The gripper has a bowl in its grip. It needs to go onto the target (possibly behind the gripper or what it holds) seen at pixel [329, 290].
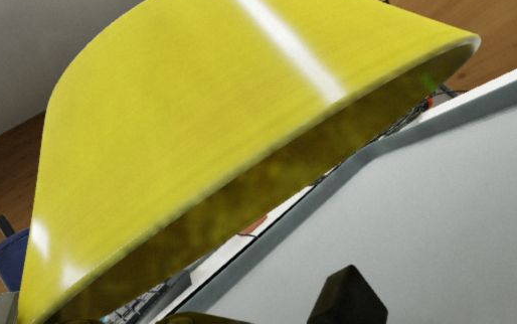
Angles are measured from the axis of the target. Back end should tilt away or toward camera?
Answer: toward
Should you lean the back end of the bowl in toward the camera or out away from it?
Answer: toward
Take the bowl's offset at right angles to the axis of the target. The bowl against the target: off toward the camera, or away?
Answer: toward the camera
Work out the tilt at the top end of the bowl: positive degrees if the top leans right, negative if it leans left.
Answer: +4°
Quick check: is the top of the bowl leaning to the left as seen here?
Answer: No.
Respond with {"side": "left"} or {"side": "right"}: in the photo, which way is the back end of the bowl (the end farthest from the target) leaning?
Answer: {"side": "right"}
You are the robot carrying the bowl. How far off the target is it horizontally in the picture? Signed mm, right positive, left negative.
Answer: +4.4 mm
